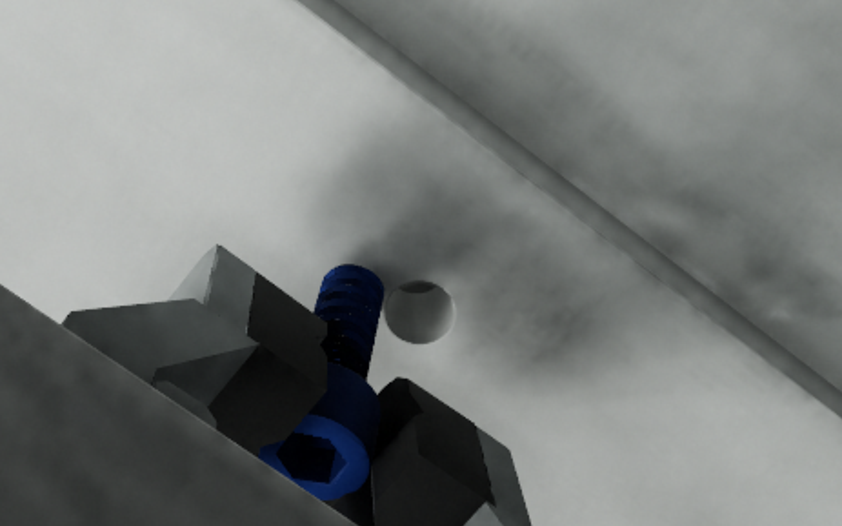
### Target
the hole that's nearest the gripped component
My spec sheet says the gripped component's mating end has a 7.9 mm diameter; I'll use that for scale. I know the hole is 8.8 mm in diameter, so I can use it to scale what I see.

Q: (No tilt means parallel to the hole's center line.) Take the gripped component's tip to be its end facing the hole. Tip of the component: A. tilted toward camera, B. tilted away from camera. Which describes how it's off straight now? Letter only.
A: A
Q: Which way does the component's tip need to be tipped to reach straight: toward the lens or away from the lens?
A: Away from the lens, by 11.1°.
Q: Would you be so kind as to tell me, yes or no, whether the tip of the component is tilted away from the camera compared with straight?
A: No
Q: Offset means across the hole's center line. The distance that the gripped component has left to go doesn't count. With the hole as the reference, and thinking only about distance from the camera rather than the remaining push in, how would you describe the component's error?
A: Closer to the camera than the target
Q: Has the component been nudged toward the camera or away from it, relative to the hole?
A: Toward it
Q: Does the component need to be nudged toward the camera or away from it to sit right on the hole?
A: Away from it
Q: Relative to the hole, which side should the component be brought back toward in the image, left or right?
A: Right
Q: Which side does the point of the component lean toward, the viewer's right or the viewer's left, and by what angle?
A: The viewer's right, 7.9°
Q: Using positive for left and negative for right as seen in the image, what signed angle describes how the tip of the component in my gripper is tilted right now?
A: -7.9°
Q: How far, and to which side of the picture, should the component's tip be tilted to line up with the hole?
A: 7.9° to the left
